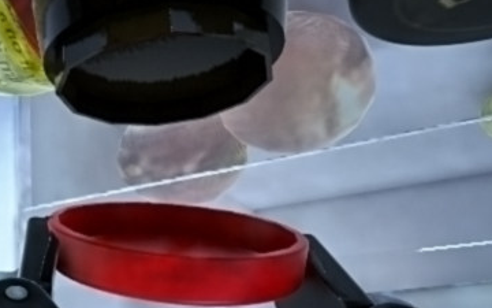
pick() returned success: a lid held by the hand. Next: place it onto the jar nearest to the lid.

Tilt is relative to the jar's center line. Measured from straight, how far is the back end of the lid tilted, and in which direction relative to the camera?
24°, away from the camera

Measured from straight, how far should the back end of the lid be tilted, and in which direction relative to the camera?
24°, toward the camera

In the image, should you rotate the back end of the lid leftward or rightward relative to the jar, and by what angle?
Rightward, 9°

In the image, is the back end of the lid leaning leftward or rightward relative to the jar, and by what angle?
Leftward, 9°
